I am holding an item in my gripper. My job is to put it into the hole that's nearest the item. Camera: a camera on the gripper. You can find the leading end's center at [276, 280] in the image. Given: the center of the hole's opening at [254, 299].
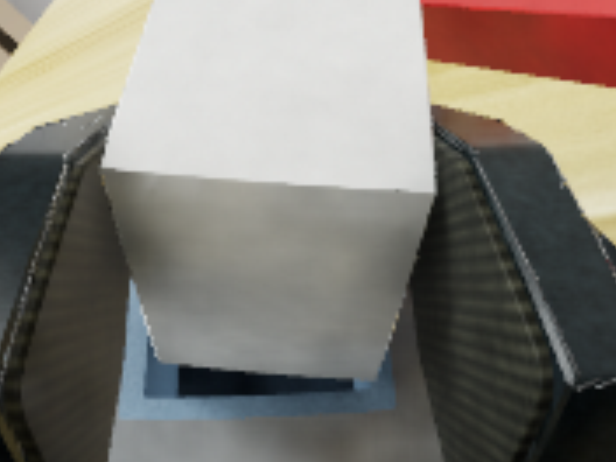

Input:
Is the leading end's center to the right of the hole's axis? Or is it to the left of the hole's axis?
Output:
Right
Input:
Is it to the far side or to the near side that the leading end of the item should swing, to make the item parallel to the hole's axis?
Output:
Near side
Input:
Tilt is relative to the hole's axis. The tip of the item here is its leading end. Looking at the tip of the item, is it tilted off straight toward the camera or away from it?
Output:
Away
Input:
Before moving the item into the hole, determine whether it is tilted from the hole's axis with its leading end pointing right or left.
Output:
Left
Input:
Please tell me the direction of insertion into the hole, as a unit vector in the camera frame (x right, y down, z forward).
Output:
[0.06, 0.73, 0.68]
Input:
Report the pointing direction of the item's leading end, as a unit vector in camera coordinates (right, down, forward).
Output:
[0.01, 0.70, 0.71]
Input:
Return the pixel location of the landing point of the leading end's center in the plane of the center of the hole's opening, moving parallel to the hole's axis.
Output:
[277, 288]
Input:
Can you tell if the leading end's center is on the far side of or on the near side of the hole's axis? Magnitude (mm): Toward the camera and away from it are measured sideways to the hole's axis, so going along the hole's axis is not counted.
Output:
Far side, 1.4 mm
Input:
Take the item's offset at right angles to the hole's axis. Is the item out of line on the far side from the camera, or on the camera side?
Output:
On the far side from the camera, 1.4 mm.
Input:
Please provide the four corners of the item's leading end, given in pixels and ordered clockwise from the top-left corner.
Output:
[191, 191], [378, 205], [376, 381], [158, 362]
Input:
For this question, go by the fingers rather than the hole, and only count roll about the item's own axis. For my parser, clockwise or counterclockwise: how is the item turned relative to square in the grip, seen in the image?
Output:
clockwise
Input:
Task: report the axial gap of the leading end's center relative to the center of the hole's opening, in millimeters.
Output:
2.5 mm
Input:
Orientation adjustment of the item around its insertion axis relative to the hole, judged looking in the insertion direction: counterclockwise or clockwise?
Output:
counterclockwise
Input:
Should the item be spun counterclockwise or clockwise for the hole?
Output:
Counterclockwise
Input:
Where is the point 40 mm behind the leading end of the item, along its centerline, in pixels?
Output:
[279, 96]
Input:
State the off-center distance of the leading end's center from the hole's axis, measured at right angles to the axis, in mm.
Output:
3.9 mm
